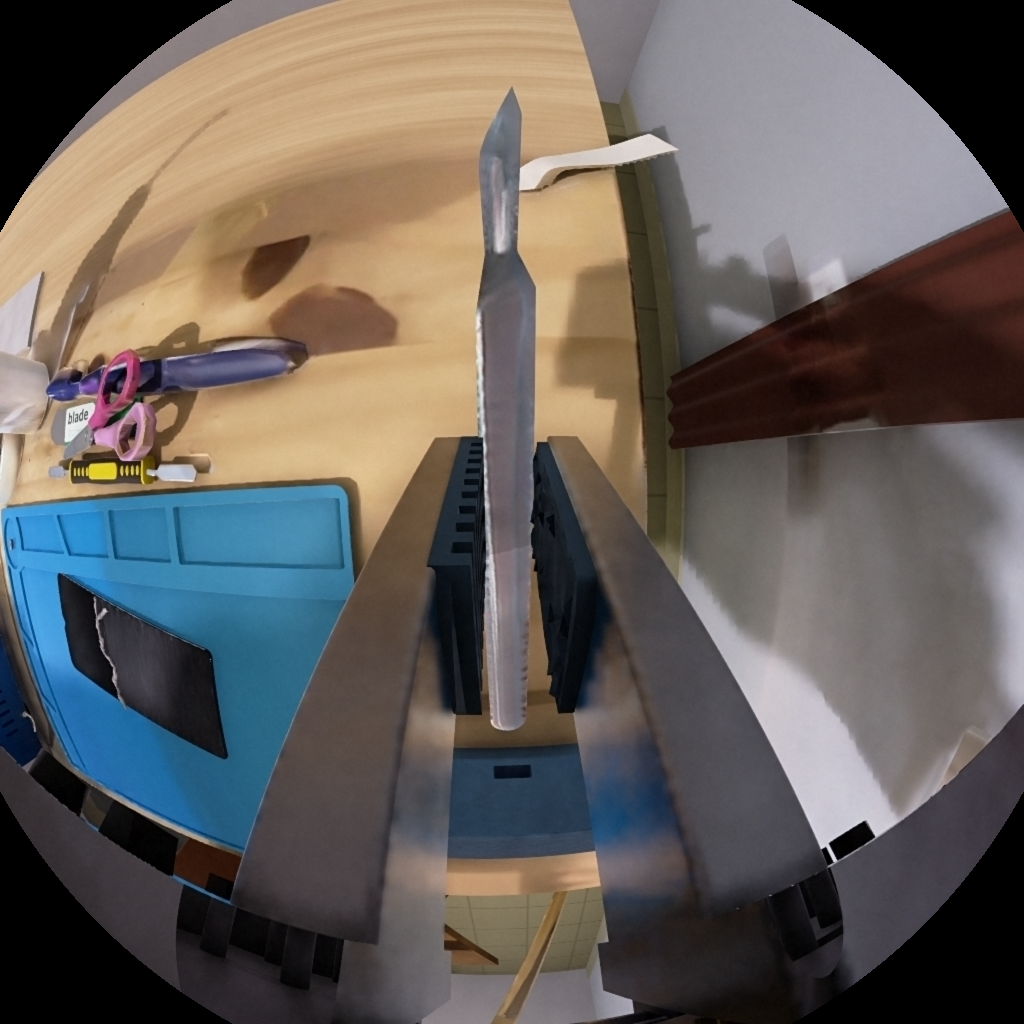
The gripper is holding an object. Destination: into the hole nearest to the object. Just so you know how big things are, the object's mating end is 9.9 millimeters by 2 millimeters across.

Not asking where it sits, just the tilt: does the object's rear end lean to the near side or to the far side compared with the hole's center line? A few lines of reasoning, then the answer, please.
Leading end at x=507, y=728
50 mm back along its center line: x=505, y=588
If it were straight, that would be at x=505, y=594
The difference has a component of 6.4 px to the far side
At about 2.85 px/mm, that's 6.4 / 2.85 = 2.2 mm
Its rear end leans asin(2.2 / 50) = 3° that way, so its leading end points to the near side
Final answer: Far side
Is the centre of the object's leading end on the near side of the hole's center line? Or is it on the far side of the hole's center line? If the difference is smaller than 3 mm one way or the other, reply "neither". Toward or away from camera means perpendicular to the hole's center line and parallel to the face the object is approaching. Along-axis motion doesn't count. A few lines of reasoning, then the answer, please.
Leading end at x=507, y=728, hole at x=512, y=771
Gap along the axis ≈ 32.0 mm
Pushed straight in, it lands at x=508, y=775
Its miss has a component of 4.1 px to the near side
Scale that way ≈ 2.4 px/mm
Offset = 4.1 / 2.4 = 1.7 mm
Final answer: neither
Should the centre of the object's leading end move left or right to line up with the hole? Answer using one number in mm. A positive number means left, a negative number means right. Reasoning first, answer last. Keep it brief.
Leading end at x=507, y=728, hole at x=512, y=771
Gap along the axis ≈ 32.0 mm
Pushed straight in, it lands at x=508, y=775
Its miss has a component of 4.4 px left
Scale that way ≈ 2.89 px/mm
Offset = 4.4 / 2.89 = 1.5 mm
Final answer: -1.5
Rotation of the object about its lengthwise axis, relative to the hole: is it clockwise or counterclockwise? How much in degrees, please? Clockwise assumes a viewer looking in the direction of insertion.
Clockwise, 1°
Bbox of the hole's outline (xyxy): [493, 764, 532, 778]
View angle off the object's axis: 36°
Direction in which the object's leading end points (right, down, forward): [0.00, 0.92, 0.39]
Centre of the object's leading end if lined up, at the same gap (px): x=512, y=723
